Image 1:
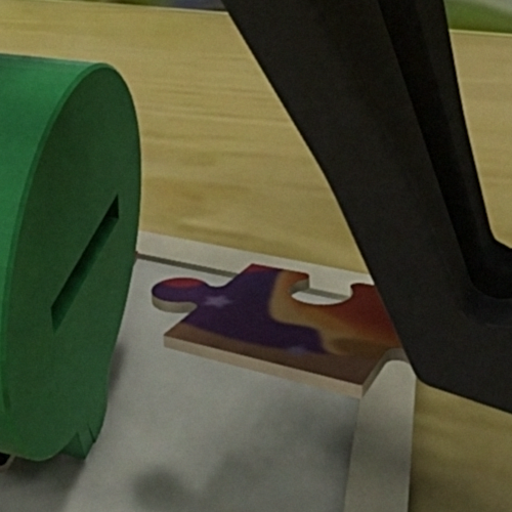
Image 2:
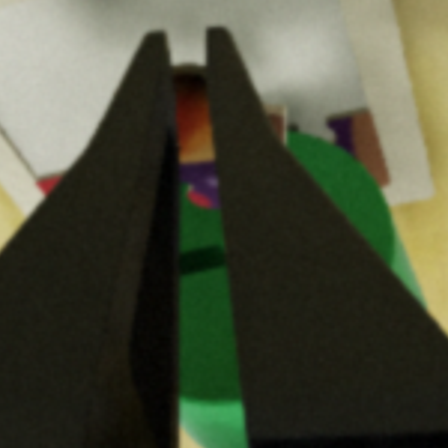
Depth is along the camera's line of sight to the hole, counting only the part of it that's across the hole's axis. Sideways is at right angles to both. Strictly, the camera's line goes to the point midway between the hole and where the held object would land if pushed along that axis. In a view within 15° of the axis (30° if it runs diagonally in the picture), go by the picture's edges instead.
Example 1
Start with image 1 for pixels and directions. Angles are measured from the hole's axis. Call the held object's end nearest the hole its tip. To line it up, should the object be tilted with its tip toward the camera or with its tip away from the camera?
Tilt it 18.9° with its tip toward the camera.

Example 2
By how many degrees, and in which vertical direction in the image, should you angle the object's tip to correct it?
1.5° down

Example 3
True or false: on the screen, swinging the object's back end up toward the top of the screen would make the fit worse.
False

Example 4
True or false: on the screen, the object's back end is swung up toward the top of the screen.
False

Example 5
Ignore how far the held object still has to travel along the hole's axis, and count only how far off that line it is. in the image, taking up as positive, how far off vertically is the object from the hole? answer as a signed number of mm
-3.2 mm

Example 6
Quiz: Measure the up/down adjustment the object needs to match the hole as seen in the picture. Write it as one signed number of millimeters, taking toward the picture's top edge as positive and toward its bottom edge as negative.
+3.2 mm

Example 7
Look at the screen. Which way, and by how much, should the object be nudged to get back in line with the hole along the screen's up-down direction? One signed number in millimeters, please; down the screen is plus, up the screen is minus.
-3.2 mm

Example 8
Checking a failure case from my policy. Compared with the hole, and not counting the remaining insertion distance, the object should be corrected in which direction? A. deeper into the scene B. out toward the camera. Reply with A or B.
B

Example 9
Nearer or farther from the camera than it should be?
farther

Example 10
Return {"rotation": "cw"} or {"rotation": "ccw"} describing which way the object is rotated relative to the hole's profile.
{"rotation": "cw"}

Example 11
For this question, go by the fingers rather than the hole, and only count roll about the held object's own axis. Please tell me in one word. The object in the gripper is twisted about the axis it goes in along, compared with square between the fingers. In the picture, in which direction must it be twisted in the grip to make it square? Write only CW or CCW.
CCW

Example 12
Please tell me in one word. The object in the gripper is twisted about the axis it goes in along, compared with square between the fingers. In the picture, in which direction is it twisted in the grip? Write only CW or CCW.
CW
